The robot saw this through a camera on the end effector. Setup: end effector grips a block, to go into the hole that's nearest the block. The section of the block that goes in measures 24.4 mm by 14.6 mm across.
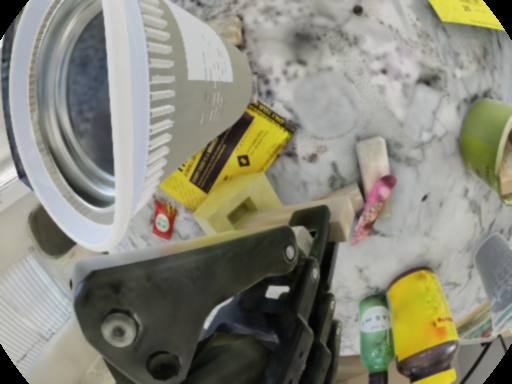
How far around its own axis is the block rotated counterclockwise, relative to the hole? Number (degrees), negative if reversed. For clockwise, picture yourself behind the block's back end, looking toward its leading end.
-3

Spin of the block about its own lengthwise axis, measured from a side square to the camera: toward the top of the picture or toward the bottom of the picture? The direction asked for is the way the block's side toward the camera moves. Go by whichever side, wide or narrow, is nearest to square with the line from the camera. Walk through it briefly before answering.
Across its leading end, its midline runs from (246, 219) to (255, 235)
Square to the camera, that would run from (250, 218) to (251, 237)
So it's rolled about 35° toward the bottom of the picture
Answer: Down

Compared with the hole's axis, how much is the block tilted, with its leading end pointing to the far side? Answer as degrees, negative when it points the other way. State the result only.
-10

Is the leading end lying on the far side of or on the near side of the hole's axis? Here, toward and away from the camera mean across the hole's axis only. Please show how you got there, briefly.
Leading end at (251, 227), hole at (243, 213)
Gap along the axis ≈ 5.1 mm
Pushed straight in, it lands at (247, 226)
Its miss has a component of 7.0 px to the far side
Scale that way ≈ 1.11 px/mm
Offset = 7.0 / 1.11 = 6.3 mm
Answer: Far side

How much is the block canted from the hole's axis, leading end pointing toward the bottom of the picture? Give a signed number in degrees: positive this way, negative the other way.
12

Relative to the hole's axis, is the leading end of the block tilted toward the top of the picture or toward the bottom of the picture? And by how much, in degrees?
12 degrees down

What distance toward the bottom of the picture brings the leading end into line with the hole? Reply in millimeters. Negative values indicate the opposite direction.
-9.3

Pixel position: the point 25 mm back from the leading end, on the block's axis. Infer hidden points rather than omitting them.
(276, 225)

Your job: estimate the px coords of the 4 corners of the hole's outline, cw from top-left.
(225, 216), (249, 195), (258, 211), (236, 231)

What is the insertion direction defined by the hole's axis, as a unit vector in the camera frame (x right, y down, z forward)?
[-0.55, 0.02, 0.83]

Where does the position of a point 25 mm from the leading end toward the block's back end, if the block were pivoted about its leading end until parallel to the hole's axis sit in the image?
(271, 232)
